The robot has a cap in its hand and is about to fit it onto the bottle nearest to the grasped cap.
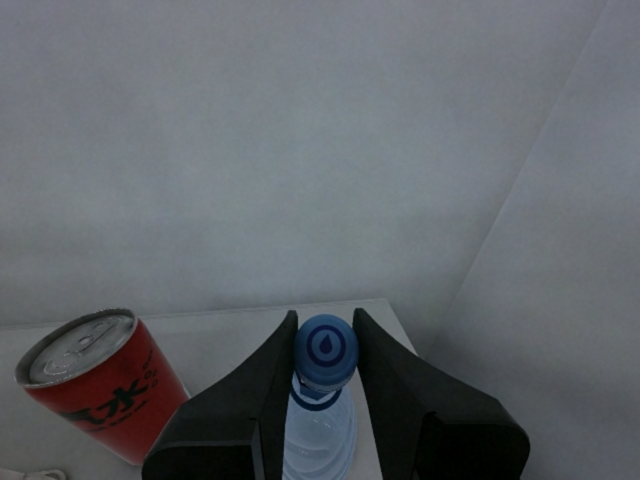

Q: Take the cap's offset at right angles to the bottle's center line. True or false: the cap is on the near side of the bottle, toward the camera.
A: True
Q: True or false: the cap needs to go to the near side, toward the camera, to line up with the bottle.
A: False
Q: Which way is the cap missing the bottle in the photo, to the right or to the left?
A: It's missing it to the right.
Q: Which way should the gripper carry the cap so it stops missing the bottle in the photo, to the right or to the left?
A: It should carry it to the left.
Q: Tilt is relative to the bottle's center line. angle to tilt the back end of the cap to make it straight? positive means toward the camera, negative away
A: -13°
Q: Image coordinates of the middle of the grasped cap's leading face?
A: [325, 354]
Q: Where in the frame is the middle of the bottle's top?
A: [316, 365]
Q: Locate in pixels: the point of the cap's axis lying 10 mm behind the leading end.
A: [325, 347]
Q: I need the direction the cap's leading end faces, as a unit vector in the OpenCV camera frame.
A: [-0.01, 0.73, 0.68]
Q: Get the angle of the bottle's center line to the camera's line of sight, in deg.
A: 28
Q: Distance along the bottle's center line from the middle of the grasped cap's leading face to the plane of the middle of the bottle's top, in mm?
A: 16.2 mm
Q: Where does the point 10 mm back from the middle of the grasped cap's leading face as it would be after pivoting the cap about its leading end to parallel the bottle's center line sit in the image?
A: [326, 342]
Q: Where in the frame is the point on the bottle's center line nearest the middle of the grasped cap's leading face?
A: [316, 347]
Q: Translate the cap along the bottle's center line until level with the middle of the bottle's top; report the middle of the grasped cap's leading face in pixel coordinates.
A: [324, 371]
